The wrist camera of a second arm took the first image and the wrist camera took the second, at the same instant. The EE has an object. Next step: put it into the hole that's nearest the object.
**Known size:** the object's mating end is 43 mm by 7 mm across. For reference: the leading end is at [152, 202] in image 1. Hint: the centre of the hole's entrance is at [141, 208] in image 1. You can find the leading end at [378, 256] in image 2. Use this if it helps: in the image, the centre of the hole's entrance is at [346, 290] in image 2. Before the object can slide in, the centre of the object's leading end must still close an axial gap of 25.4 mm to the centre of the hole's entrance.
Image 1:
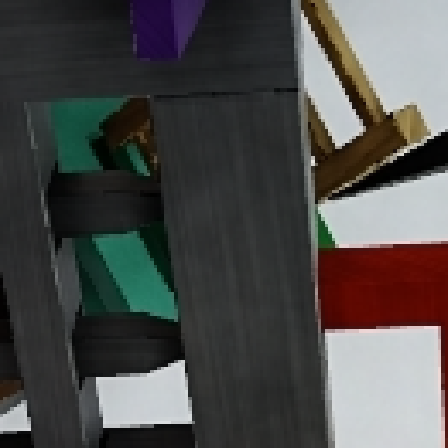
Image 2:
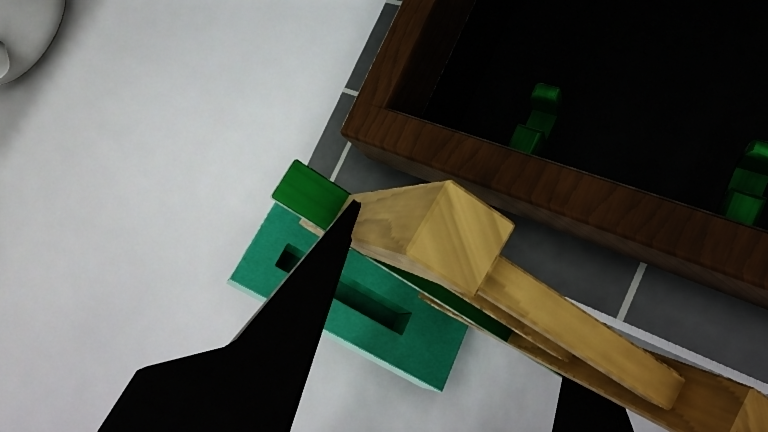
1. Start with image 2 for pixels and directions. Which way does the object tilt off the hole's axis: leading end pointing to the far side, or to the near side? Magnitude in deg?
Far side, 9 deg
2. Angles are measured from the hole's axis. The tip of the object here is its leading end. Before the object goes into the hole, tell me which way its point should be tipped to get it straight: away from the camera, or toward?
Toward
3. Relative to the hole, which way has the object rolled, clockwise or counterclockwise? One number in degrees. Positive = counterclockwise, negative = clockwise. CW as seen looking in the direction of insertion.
-1
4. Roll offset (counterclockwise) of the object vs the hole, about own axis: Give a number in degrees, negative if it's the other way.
-1
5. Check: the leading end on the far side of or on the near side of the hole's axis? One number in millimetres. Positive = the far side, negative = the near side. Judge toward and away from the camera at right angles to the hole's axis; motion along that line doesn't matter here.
3.1
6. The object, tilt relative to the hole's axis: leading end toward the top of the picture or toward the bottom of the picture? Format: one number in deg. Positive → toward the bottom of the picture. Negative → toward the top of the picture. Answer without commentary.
-10
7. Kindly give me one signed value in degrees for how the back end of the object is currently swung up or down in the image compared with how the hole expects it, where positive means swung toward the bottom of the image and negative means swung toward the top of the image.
+10°
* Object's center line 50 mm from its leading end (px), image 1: [262, 120]
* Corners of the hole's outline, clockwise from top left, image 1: [85, 137], [112, 124], [196, 279], [170, 293]
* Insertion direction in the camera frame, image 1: [-0.35, 0.18, 0.92]
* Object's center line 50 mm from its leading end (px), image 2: [452, 283]
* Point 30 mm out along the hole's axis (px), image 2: [381, 281]
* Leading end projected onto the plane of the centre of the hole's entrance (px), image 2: [349, 267]
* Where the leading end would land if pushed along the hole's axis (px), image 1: [123, 227]
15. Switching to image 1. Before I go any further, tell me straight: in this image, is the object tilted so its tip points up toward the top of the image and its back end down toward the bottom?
No
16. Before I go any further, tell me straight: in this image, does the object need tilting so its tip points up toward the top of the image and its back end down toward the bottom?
Yes
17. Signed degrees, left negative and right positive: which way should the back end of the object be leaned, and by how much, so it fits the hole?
-11°
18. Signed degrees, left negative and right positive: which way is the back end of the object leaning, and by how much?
+11°
